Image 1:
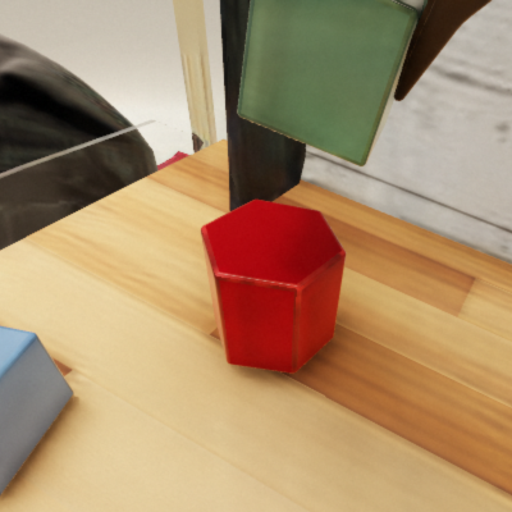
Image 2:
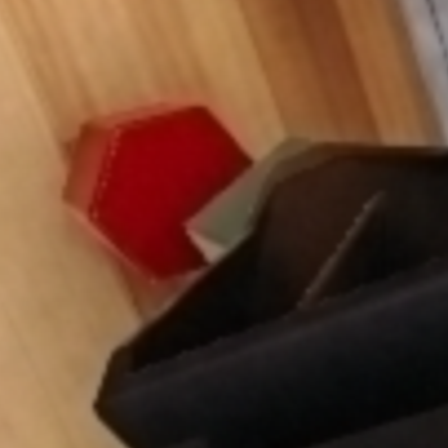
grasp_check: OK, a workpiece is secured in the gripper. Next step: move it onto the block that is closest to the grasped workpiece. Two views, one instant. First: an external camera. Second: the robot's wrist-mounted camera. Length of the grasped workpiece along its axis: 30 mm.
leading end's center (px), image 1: (318, 122)
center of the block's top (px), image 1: (273, 238)
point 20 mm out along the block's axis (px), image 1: (273, 175)
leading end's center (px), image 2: (272, 233)
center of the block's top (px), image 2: (178, 194)
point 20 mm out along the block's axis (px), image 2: (205, 204)
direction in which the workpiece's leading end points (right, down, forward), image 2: [-0.51, -0.24, 0.83]
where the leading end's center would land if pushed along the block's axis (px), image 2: (219, 213)
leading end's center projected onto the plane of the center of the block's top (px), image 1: (310, 236)
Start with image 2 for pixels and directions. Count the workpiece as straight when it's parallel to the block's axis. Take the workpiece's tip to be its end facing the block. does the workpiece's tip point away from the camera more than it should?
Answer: no
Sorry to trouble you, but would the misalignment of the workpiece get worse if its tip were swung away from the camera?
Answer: No
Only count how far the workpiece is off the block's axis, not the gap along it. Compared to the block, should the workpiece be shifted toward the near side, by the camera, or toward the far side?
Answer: Toward the near side, 11 mm.
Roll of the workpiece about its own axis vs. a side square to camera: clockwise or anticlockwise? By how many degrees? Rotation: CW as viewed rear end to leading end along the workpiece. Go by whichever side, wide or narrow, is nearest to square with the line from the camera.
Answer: clockwise, 30 deg
